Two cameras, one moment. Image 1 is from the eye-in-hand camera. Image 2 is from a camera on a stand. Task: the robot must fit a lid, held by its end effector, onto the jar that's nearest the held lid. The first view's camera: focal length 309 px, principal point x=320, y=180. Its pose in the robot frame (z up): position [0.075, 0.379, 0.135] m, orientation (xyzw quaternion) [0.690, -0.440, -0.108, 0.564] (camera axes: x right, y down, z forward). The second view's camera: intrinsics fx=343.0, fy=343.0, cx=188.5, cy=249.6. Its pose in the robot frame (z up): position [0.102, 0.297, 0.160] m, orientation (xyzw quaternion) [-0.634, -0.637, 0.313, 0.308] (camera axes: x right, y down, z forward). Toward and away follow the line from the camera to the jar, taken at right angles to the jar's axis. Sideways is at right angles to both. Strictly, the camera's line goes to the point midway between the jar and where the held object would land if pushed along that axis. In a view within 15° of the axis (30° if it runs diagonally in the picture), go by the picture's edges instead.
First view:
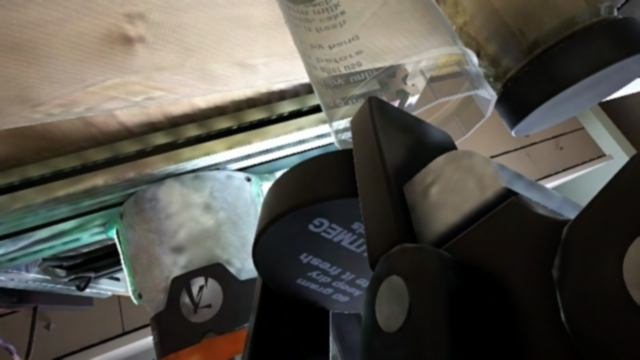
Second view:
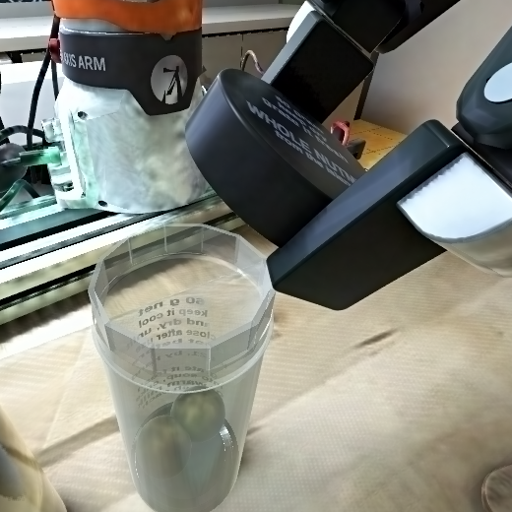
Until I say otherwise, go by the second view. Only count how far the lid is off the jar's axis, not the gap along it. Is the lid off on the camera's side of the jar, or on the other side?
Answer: the other side
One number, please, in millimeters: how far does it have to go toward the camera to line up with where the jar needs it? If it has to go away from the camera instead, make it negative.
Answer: +19 mm
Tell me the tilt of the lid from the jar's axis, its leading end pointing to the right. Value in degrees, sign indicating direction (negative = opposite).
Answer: -33
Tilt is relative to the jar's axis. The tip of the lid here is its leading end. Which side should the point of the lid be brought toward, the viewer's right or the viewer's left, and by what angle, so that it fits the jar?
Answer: The viewer's right, 33°
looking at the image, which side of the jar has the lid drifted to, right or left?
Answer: right
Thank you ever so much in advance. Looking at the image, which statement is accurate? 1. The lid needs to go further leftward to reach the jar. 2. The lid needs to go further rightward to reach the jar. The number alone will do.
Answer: 1
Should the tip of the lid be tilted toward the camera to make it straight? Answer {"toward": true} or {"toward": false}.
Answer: {"toward": true}
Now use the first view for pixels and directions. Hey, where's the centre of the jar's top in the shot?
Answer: x=420, y=141
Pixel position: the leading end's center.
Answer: x=358, y=222
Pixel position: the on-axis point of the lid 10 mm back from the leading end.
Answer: x=360, y=255
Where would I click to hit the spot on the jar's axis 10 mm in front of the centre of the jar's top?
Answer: x=437, y=171
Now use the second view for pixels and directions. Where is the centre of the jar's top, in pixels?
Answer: x=182, y=273
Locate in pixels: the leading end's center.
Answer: x=270, y=182
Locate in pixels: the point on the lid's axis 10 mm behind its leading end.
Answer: x=299, y=151
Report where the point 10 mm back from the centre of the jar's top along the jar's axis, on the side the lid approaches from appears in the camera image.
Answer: x=181, y=240
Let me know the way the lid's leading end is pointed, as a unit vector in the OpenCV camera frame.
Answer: [-0.53, 0.59, 0.60]
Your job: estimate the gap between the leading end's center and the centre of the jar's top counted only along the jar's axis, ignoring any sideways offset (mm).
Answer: 16 mm
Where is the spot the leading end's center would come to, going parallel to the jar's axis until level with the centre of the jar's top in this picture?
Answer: x=261, y=235
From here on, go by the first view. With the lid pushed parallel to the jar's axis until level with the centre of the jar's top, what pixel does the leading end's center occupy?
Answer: x=335, y=169
